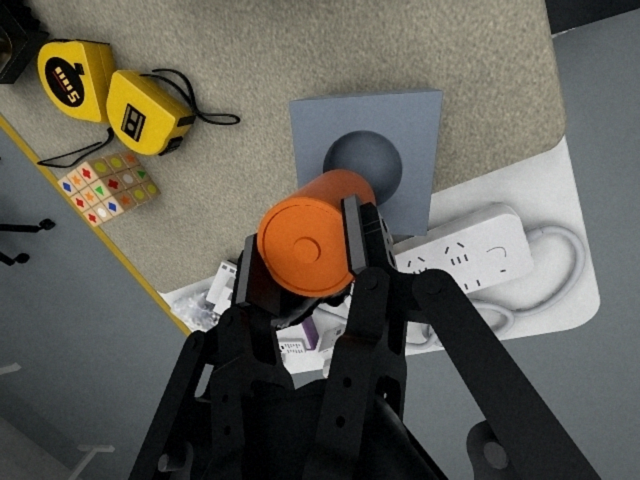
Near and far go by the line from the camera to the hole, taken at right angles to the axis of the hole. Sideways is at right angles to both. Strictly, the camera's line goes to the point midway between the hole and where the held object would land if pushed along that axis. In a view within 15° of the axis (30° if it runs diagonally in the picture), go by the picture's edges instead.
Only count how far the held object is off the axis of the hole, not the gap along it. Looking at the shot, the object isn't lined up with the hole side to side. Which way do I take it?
Right

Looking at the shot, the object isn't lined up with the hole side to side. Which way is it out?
Left

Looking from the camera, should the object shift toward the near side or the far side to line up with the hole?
Near side

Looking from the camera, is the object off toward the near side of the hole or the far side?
Far side

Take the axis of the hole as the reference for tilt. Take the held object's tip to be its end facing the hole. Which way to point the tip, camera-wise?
Toward the camera.

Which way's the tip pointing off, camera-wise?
Away from the camera.

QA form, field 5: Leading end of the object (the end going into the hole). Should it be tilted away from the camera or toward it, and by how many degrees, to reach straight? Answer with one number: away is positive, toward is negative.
-6°

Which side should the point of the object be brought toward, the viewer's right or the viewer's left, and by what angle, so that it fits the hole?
The viewer's left, 3°

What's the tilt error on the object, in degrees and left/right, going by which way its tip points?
3° right
